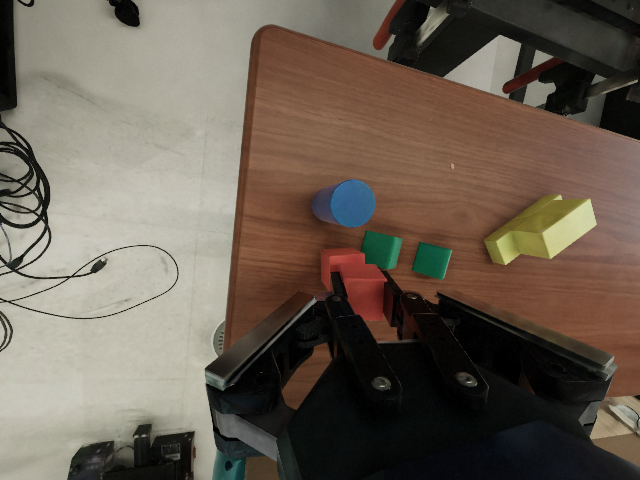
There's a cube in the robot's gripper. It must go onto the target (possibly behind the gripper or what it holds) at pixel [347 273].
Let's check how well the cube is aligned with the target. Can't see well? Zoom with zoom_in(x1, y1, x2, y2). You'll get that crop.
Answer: zoom_in(300, 230, 400, 330)
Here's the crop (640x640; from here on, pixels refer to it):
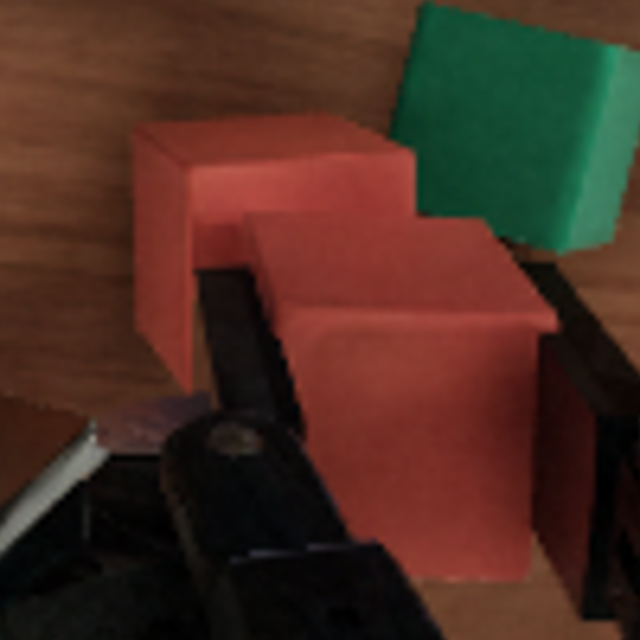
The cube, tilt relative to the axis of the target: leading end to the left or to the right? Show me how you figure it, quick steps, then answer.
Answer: Leading end at (352, 330)
20 mm back along its center line: (385, 405)
If it were straight, that would be at (421, 387)
The difference has a component of 34.0 px to the left
At about 8.79 px/mm, that's 34.0 / 8.79 = 3.9 mm
Its back end leans asin(3.9 / 20) = 11° that way, so its leading end points to the right
=> Right
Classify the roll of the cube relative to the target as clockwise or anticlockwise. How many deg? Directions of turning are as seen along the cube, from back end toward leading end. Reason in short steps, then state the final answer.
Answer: Across its leading end, its midline runs from (233, 326) to (471, 334)
Matched to the target, that would run from (232, 333) to (471, 327)
So it's rolled about 4° clockwise
=> 4° clockwise
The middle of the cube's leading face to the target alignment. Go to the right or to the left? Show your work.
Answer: Leading end at (352, 330), target at (305, 276)
Gap along the axis ≈ 5.9 mm
Pushed straight on, it lands at (335, 315)
Its miss has a component of 31.0 px to the right
Scale that way ≈ 7.72 px/mm
Offset = 31.0 / 7.72 = 4.0 mm
=> Left
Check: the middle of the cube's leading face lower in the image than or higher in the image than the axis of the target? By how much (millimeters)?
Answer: 5.2 mm lower
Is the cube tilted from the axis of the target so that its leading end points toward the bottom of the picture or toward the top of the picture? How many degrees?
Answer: 5° up
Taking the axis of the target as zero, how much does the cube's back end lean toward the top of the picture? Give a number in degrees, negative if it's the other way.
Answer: -5
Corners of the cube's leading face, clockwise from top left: (241, 207), (483, 216), (459, 447), (225, 440)
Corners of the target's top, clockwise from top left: (186, 166), (417, 148), (417, 380), (191, 405)
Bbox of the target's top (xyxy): [186, 148, 417, 405]
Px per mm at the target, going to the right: 7.8
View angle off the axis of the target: 25°
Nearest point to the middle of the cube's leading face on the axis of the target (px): (321, 290)
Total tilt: 12°
